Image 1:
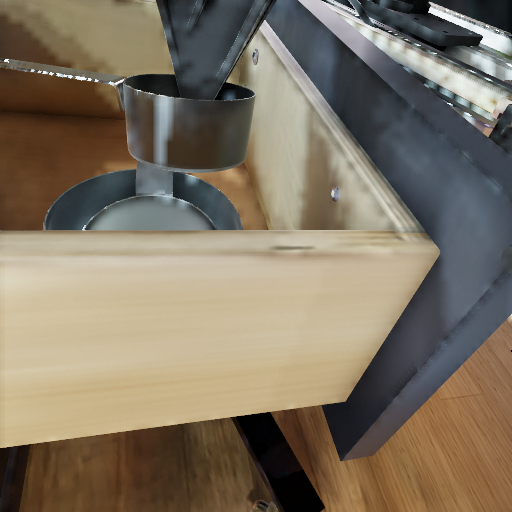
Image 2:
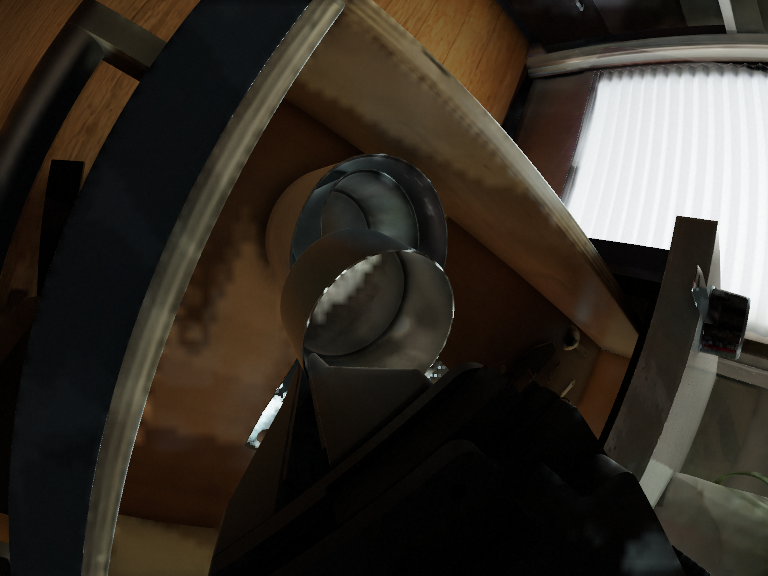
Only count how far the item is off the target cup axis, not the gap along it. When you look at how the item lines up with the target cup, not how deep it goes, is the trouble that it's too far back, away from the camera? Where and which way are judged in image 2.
No
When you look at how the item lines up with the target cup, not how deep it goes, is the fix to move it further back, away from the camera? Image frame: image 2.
Yes
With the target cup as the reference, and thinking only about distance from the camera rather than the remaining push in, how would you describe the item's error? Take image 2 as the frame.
Closer to the camera than the target
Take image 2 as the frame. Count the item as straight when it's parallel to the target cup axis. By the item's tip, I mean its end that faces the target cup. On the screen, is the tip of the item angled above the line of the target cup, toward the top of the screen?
Yes
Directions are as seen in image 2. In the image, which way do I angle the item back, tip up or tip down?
Tip down
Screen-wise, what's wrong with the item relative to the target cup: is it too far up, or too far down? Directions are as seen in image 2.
It's too far down on the screen.
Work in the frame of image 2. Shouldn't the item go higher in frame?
Yes
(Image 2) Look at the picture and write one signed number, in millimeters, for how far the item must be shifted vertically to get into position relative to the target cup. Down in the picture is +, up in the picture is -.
-21.6 mm
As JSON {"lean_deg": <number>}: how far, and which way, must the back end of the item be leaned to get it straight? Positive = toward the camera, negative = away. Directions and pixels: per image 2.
{"lean_deg": -2.3}
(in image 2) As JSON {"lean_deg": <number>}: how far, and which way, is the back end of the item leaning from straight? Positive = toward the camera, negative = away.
{"lean_deg": 2.3}
